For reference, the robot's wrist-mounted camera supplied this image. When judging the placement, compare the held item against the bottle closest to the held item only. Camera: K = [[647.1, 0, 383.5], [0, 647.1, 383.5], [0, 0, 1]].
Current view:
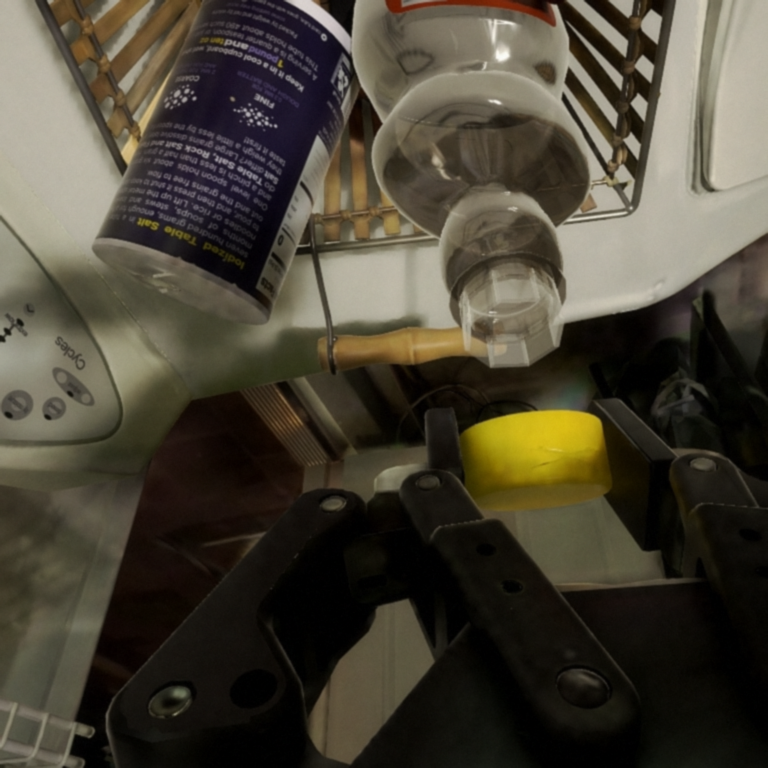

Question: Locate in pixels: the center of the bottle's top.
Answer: (513, 335)
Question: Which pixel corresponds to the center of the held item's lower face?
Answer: (528, 432)
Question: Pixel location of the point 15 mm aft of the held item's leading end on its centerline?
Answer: (537, 493)
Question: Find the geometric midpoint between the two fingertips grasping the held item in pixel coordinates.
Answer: (520, 434)
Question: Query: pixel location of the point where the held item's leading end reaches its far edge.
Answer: (531, 449)
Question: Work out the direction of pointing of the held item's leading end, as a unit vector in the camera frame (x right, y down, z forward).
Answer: [-0.06, -0.93, 0.36]
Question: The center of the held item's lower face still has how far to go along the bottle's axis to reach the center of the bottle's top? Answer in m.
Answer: 0.0357 m
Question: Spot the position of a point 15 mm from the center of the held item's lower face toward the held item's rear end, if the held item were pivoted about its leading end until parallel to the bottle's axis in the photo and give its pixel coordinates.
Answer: (537, 485)
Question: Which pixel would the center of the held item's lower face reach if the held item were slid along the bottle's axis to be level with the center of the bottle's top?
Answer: (510, 329)
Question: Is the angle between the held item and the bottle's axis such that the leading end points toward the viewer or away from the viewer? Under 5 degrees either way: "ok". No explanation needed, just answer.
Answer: toward
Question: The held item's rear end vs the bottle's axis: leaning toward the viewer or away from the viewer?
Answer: away
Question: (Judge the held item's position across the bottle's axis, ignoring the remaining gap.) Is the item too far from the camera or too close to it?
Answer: Too close to the camera, by 2.4 mm.
